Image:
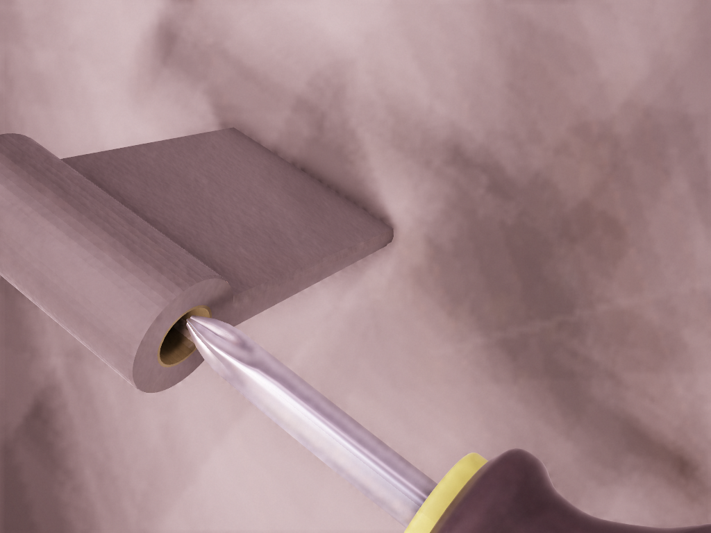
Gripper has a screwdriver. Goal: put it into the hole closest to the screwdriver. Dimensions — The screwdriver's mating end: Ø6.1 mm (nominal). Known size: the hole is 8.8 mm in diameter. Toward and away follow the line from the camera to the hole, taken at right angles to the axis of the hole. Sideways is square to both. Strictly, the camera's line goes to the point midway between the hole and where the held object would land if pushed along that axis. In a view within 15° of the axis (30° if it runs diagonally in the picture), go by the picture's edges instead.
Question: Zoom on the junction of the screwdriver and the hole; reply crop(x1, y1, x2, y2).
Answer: crop(140, 220, 390, 470)
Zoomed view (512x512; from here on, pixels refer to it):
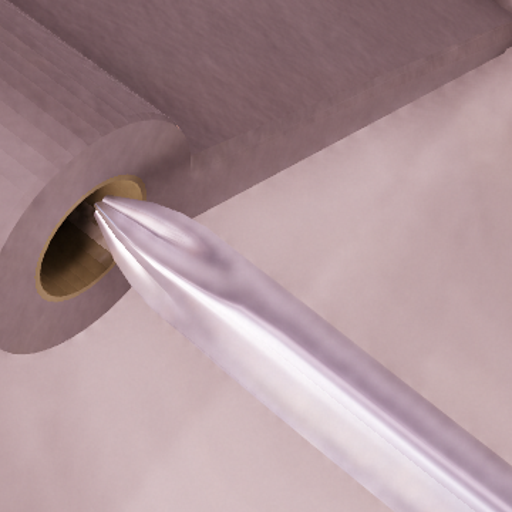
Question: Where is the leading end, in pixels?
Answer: (101, 205)
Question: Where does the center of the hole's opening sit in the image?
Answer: (92, 238)
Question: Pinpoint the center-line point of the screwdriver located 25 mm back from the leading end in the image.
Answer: (402, 447)
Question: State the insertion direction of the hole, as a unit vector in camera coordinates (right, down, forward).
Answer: [-0.77, -0.52, 0.37]
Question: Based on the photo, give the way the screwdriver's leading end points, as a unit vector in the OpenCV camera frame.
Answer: [-0.76, -0.53, 0.37]
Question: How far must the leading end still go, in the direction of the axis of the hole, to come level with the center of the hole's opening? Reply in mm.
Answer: 0.2 mm
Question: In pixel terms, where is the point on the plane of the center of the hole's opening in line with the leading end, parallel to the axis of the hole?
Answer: (99, 203)
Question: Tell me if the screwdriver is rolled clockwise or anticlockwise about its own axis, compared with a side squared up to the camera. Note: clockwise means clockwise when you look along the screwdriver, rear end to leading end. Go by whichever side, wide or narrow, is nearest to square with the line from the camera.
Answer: clockwise
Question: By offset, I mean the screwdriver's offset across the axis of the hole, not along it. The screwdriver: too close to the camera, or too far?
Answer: Too close
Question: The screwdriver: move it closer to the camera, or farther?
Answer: Farther
